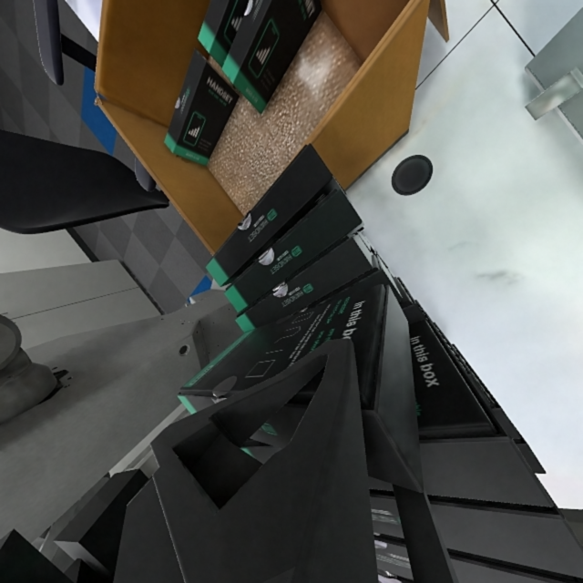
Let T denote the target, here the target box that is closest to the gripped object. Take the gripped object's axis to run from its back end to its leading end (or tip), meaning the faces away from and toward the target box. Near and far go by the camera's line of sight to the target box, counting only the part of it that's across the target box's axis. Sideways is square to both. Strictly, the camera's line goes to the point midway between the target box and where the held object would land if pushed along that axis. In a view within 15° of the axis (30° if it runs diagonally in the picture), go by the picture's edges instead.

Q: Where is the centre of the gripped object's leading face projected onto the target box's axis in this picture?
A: (307,331)
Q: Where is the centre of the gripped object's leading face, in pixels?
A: (303,327)
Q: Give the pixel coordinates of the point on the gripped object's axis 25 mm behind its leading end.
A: (293,341)
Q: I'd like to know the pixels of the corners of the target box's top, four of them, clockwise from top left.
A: (252,339), (381,267), (404,300), (267,360)
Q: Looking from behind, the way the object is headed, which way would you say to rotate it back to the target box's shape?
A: Counterclockwise.
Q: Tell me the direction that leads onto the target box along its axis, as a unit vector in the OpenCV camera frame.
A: [0.39, -0.31, 0.87]
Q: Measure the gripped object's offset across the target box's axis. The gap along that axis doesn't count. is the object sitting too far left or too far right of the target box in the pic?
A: too far left
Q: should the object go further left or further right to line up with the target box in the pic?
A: further right
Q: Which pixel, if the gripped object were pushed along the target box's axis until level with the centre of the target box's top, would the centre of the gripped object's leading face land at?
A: (307,320)
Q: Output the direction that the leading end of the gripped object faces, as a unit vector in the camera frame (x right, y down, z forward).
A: [0.47, -0.41, 0.78]
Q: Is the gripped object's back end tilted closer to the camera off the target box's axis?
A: no
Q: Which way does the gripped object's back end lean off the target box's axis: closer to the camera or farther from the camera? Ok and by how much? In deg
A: 9° farther
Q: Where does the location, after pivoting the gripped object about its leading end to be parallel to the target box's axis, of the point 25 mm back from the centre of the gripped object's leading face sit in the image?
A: (295,339)
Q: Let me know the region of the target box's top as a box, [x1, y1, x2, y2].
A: [252, 267, 404, 360]
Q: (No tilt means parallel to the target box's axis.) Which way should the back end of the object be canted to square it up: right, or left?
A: It should be canted right.
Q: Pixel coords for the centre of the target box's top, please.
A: (311,324)
